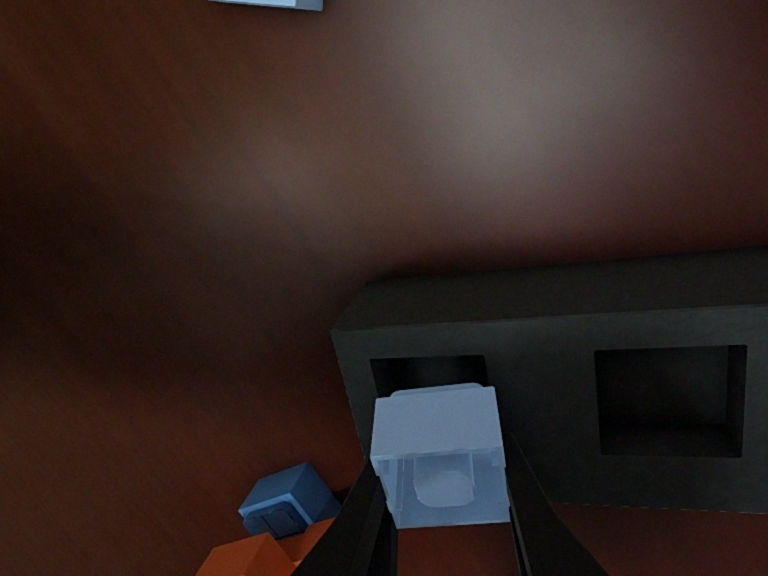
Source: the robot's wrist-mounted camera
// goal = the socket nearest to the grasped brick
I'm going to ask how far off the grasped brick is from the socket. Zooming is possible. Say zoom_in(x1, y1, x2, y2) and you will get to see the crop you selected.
zoom_in(300, 296, 580, 576)
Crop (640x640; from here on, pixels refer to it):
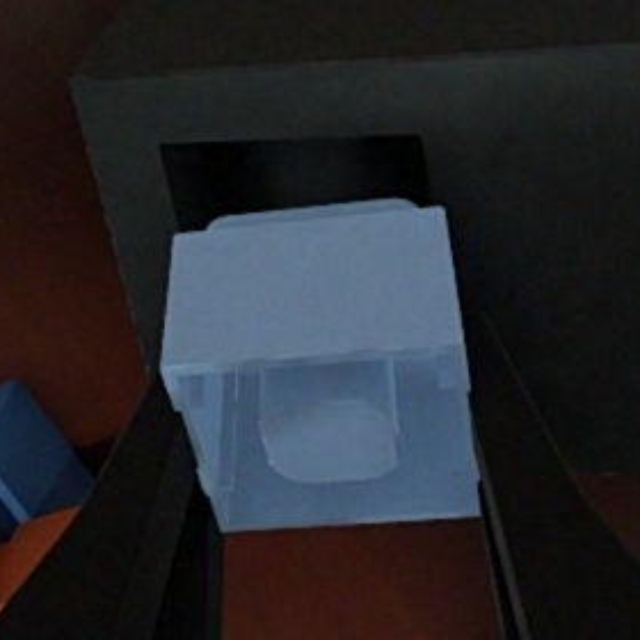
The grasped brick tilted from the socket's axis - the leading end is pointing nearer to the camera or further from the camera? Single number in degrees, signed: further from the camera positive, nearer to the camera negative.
-8
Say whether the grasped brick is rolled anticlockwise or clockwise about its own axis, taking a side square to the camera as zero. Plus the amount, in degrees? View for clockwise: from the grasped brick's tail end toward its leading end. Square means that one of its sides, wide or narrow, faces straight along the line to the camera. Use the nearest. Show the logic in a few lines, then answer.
Across its leading end, its midline runs from (222, 287) to (430, 267)
Square to the camera, that would run from (220, 278) to (430, 276)
So it's rolled about 7° anticlockwise
=> 7° anticlockwise
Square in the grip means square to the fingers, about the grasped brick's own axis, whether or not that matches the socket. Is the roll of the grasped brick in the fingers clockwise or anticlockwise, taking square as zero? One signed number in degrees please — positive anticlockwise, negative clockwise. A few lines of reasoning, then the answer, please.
Across its leading end, its midline runs from (222, 287) to (430, 267)
Square in the fingers, that would run from (221, 285) to (430, 268)
So it's rolled about 1° anticlockwise
=> 1
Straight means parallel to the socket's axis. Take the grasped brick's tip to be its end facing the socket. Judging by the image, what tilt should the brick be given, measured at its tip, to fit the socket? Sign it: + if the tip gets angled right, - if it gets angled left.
14°
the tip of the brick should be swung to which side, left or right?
right
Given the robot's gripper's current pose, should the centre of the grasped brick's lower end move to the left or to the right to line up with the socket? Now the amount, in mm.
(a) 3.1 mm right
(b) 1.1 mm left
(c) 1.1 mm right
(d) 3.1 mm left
d
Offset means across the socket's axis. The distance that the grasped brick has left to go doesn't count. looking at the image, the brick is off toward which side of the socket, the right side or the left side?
the right side
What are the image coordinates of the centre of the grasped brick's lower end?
(324, 277)
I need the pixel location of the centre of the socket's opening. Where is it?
(306, 251)
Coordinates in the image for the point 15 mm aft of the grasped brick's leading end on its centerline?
(328, 377)
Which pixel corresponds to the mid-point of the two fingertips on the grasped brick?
(332, 354)
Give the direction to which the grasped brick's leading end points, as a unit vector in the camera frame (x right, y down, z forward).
[0.06, -0.58, 0.81]
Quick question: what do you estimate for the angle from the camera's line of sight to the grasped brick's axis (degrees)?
49
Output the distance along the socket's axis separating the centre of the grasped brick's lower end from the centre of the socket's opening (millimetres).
4.6
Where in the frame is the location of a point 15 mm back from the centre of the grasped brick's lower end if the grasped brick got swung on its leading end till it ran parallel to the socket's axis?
(301, 357)
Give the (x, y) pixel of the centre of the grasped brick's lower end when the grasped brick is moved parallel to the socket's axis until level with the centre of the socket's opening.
(330, 255)
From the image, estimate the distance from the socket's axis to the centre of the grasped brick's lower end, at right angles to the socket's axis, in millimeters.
3.2
